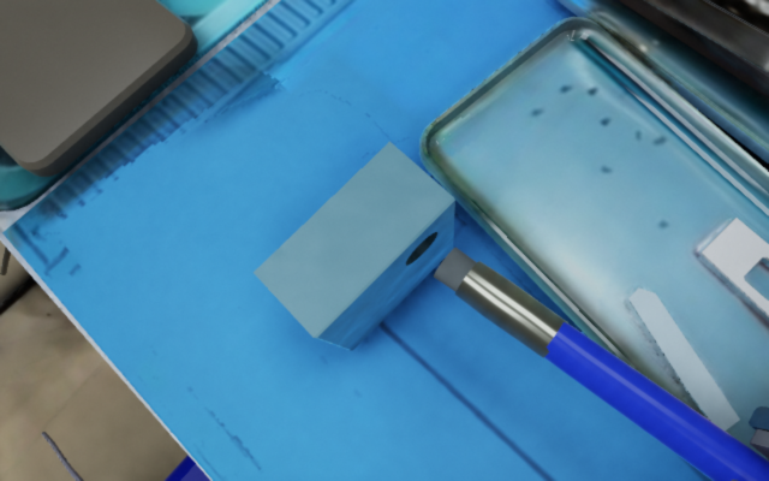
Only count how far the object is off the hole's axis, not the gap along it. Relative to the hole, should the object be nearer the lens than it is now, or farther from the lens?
Farther
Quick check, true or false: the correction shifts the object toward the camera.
False
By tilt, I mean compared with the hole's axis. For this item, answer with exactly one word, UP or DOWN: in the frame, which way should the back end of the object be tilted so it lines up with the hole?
DOWN
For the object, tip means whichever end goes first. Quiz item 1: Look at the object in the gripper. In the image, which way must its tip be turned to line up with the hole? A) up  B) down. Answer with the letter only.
A
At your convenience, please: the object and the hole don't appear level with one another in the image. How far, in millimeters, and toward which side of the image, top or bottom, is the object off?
Toward the top, 1.4 mm
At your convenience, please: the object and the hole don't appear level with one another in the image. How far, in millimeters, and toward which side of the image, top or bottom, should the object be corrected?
Toward the bottom, 1.4 mm
